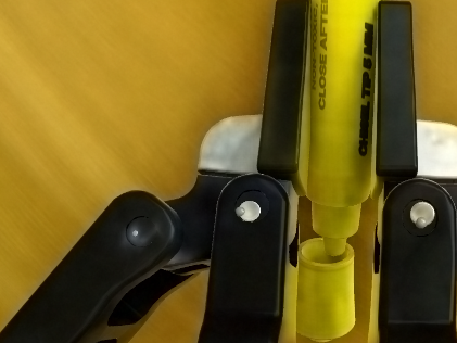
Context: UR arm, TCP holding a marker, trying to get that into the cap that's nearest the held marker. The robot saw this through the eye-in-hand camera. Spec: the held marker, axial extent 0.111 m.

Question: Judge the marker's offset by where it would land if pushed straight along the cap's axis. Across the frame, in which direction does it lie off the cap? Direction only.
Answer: right
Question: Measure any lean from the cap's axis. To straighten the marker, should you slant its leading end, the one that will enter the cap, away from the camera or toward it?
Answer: toward
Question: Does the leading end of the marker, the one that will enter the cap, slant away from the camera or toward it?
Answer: away
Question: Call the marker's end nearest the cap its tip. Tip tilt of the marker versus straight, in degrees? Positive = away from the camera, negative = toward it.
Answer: +3°
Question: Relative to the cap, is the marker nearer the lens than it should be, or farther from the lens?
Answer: Nearer
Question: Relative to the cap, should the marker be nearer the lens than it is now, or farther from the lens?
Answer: Farther
